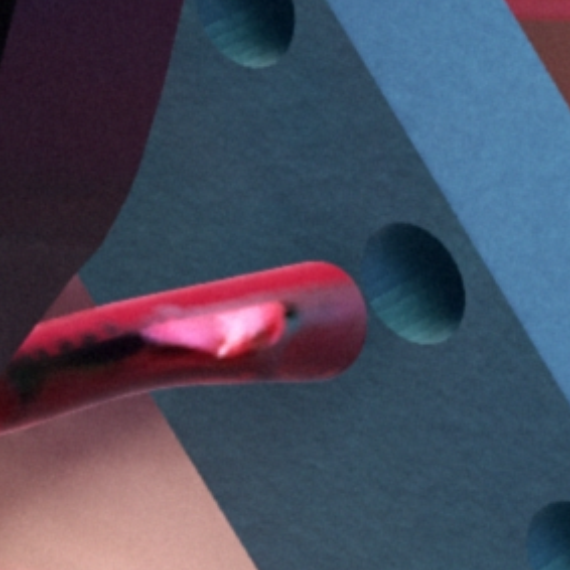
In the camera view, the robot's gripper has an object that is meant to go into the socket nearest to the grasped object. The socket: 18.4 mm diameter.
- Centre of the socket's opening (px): (412, 283)
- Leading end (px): (316, 321)
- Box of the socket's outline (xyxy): [361, 222, 465, 344]
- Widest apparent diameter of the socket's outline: 130 px
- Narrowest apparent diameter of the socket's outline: 94 px
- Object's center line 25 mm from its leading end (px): (222, 333)
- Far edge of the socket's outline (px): (372, 306)
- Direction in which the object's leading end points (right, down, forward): [0.46, -0.12, 0.88]
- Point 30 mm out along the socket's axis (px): (277, 362)
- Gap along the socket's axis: 20 mm
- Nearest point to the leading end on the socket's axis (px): (322, 336)
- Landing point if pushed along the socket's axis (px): (407, 269)
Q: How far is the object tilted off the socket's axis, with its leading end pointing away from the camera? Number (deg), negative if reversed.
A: 19
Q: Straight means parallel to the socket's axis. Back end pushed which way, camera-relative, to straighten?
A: Away from the camera.
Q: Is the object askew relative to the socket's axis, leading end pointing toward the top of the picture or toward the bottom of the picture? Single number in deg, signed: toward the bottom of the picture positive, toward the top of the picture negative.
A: 11
